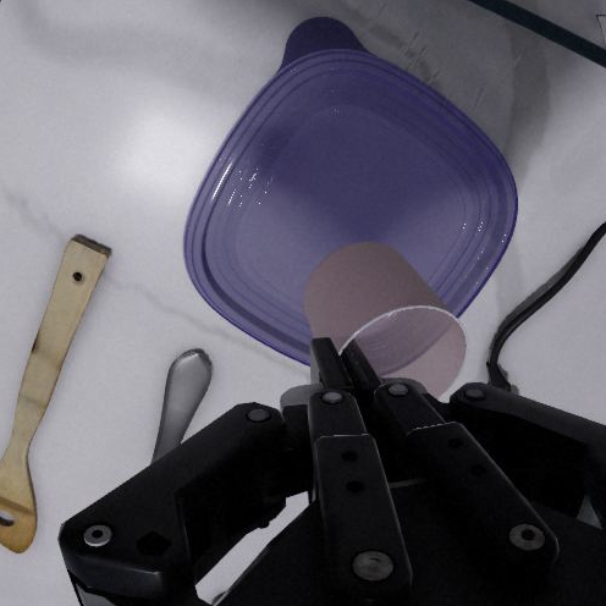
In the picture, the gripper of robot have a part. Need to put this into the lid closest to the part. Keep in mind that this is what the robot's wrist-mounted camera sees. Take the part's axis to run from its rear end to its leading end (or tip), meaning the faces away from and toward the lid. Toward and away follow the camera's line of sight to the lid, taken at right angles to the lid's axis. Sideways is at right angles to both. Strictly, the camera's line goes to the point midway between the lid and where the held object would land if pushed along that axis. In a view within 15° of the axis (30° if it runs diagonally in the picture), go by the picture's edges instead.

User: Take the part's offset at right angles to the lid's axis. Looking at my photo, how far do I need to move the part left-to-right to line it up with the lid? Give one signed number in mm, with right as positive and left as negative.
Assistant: +14 mm
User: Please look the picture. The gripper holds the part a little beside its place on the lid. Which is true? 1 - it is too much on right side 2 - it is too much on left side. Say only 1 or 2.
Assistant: 2
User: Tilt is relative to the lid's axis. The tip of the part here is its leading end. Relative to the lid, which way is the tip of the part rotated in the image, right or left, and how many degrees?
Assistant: Left, 2 degrees
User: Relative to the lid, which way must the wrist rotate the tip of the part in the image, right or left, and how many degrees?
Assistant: Right, 2 degrees
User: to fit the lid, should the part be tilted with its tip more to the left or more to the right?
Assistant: right
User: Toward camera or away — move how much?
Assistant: 14 mm away from the camera.
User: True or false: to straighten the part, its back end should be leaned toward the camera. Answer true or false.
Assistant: true
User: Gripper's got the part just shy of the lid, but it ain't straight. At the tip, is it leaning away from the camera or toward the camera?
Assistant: Toward
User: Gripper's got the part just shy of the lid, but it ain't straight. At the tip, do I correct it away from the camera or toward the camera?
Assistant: Away
